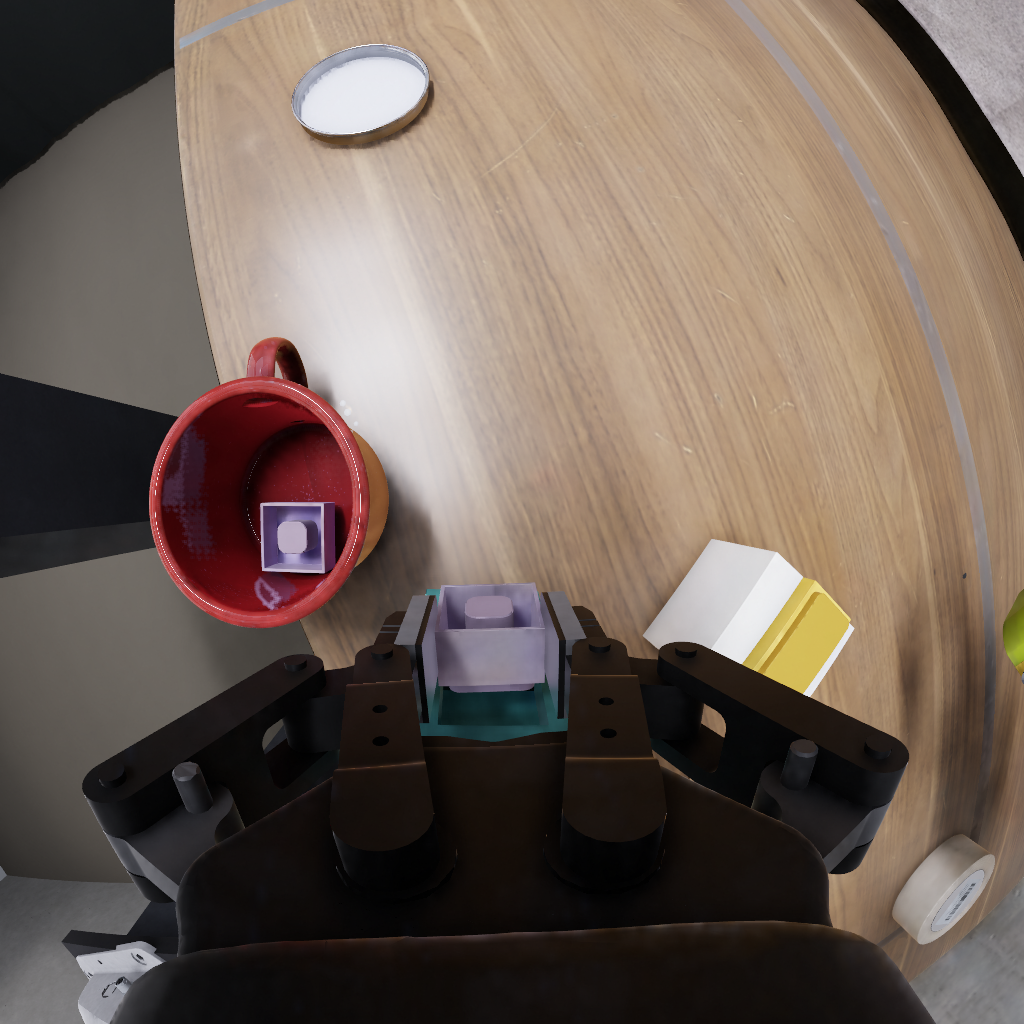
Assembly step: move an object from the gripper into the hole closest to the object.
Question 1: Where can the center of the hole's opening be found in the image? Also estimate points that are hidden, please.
(491, 691)
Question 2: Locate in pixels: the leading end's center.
(491, 668)
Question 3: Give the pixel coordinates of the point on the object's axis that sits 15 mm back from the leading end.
(489, 629)
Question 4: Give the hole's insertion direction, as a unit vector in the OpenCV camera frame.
[-0.05, 0.95, 0.32]
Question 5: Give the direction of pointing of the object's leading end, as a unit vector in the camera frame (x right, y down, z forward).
[0.01, 0.96, 0.29]
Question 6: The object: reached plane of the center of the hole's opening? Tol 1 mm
No
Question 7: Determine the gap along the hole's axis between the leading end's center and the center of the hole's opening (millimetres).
11.9 mm
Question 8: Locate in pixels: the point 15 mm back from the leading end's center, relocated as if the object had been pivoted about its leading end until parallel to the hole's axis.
(492, 630)
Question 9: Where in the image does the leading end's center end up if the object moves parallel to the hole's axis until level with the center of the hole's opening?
(490, 696)
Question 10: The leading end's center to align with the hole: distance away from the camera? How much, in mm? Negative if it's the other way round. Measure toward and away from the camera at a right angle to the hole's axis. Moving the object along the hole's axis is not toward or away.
2.7
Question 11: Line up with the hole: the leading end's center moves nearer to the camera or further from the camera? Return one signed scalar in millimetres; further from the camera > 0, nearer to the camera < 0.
2.7
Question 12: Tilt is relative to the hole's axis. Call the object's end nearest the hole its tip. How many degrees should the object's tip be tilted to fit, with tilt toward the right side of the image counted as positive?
-4°
